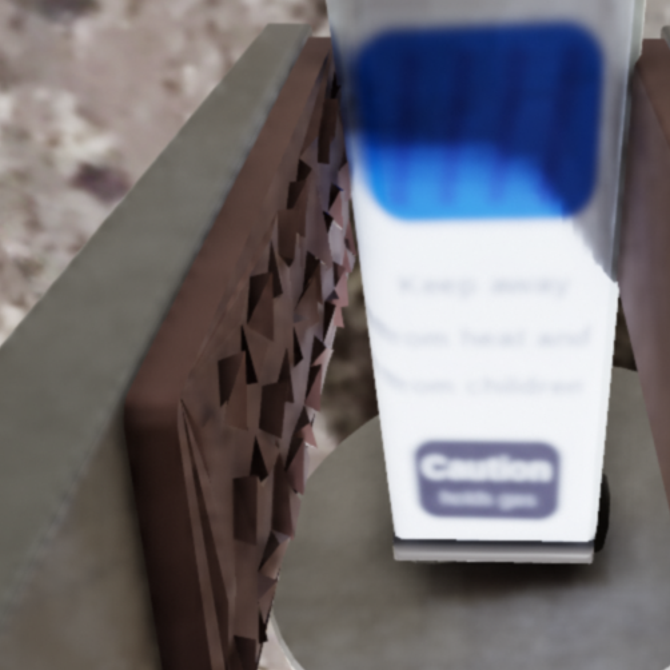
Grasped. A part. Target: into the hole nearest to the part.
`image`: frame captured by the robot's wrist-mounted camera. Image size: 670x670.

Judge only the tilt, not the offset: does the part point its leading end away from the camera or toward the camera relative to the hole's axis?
away
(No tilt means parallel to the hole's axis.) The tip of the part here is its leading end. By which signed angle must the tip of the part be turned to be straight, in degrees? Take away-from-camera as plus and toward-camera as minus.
-3°
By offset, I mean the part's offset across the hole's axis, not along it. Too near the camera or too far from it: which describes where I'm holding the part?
Too near the camera.
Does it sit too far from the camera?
No.
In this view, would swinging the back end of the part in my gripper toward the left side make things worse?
No
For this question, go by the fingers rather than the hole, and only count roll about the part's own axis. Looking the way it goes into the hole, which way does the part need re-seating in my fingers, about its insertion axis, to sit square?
Counterclockwise
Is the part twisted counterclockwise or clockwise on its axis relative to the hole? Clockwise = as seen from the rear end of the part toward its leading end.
counterclockwise
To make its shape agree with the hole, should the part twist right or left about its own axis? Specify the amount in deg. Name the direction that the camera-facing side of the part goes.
6 degrees left
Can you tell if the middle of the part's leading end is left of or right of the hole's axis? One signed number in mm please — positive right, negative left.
-1.7
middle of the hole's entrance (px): (508, 517)
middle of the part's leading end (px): (494, 526)
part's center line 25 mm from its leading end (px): (497, 331)
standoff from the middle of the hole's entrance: 4.1 mm
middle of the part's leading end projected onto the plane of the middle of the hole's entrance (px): (502, 553)
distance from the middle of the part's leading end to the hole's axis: 5.1 mm
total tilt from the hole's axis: 12 degrees
